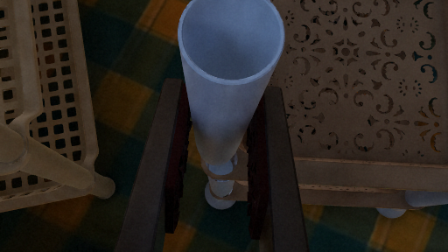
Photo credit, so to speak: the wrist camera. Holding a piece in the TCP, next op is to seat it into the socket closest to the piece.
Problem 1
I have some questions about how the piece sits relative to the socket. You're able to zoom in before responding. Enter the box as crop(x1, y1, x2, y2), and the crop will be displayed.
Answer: crop(170, 110, 270, 210)
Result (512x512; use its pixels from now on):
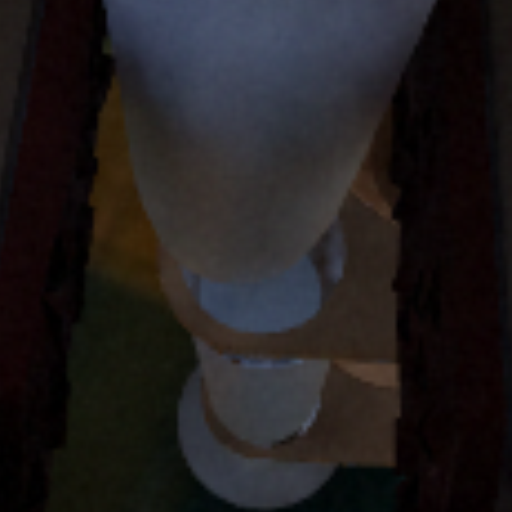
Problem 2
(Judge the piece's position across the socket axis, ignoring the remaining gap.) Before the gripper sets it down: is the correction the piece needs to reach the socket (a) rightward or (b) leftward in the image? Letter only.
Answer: a
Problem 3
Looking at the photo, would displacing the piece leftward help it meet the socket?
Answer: No
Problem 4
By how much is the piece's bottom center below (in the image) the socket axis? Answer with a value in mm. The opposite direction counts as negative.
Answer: +0.5
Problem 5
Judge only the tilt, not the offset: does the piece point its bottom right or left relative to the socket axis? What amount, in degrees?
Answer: 1° left
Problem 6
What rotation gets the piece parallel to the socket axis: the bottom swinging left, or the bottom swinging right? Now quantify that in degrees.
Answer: 1° right
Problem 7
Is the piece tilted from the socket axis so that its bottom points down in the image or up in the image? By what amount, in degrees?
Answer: 1° up
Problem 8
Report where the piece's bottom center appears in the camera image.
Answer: [237, 196]
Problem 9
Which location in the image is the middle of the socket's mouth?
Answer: [262, 249]
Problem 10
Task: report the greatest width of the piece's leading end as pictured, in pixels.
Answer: 180
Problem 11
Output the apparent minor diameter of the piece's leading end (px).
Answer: 178
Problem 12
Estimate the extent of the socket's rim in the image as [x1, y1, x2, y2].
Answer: [179, 167, 345, 332]
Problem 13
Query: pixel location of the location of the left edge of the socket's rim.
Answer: [178, 249]
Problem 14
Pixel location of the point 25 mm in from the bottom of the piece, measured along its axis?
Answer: [244, 141]
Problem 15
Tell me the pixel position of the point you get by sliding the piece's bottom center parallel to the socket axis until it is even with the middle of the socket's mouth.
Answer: [236, 254]
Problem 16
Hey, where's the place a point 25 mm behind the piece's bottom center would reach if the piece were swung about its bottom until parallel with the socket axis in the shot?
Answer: [238, 133]
